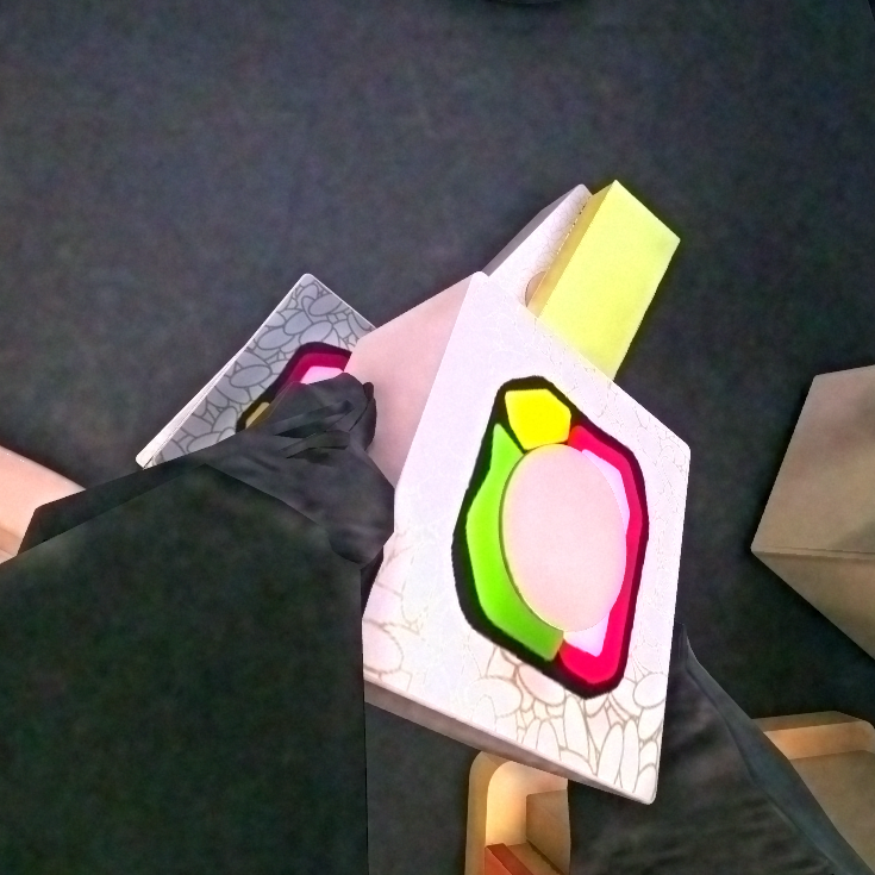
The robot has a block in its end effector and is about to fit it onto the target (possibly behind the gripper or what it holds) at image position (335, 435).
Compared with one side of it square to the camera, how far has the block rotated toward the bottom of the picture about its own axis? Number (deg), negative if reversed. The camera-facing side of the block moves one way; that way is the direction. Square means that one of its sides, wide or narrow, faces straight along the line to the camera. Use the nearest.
-28

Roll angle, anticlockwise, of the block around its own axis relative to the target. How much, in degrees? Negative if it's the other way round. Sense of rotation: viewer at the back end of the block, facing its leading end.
8

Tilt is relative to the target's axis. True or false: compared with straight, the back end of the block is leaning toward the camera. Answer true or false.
false

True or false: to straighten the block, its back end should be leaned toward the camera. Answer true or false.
true

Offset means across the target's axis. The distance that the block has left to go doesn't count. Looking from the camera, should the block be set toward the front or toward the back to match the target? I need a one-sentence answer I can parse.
It should be set toward the front.

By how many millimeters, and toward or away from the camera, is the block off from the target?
5.8 mm away from the camera.

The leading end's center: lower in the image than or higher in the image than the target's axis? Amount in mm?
lower, 13.5 mm

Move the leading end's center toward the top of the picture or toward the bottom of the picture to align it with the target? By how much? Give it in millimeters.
up, 13.5 mm

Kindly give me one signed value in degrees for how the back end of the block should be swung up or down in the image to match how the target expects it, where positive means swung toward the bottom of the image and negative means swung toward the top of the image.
+7°

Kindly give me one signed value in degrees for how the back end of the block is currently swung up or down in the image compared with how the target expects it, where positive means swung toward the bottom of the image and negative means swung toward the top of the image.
-7°

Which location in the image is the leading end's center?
(418, 537)

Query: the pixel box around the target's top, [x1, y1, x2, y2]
[146, 267, 486, 614]

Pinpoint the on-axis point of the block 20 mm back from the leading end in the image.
(537, 527)

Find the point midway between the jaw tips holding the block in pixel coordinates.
(484, 506)

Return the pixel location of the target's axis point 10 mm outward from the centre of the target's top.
(355, 431)

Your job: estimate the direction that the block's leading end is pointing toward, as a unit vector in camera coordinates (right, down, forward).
[-0.58, 0.26, 0.77]

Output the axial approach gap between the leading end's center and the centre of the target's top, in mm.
19.0 mm

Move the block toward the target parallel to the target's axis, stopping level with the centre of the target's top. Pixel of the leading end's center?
(369, 526)
